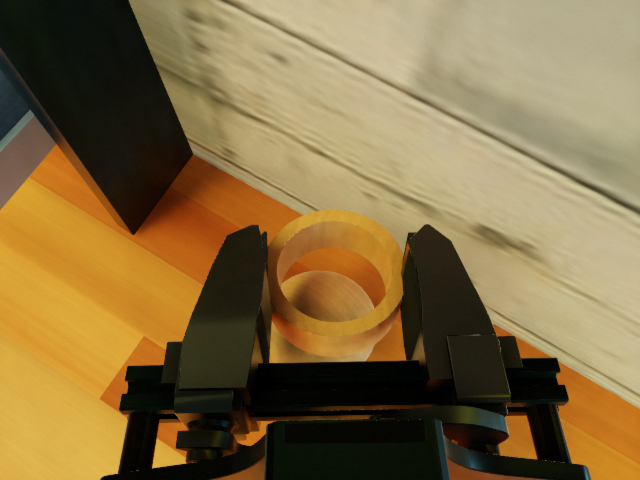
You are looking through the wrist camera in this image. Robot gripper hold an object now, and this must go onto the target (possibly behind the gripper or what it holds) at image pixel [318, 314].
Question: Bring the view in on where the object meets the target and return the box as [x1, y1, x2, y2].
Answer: [250, 170, 470, 390]
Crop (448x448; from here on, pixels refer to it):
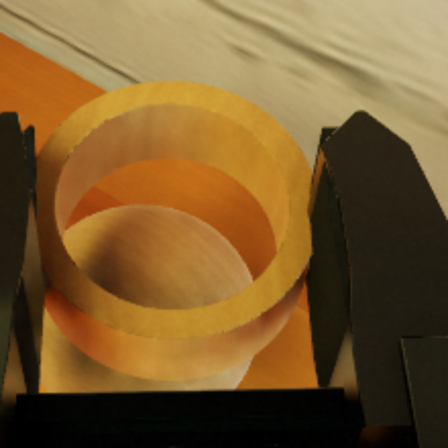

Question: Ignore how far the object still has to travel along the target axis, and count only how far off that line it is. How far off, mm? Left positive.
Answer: -4.1 mm

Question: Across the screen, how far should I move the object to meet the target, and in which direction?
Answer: 4.1 mm to the left

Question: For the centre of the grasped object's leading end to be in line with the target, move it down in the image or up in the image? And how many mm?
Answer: Down, 3.7 mm

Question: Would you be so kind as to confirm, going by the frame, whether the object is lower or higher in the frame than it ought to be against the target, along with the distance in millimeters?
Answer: Higher, 3.7 mm

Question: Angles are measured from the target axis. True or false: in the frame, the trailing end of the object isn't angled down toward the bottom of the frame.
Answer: True

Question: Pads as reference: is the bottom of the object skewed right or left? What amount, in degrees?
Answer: Left, 0.1°

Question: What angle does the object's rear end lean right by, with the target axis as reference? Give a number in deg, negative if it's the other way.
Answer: -0.8

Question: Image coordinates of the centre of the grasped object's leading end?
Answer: (169, 250)

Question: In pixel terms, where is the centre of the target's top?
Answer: (140, 295)

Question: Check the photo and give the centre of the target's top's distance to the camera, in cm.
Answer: 18.5 cm

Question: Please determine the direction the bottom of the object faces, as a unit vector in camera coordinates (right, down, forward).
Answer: [0.00, 0.53, 0.85]

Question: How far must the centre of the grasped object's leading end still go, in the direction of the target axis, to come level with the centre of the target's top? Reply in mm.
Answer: Can't tell exactly when looking along the axis: roughly 2 to 22 mm. A side view would settle it.

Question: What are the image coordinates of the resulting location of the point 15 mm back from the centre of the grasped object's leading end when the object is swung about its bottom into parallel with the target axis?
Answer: (173, 226)

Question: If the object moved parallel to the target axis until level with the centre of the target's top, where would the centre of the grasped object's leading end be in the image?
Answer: (165, 272)

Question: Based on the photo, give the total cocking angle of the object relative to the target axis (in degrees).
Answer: 13.4°
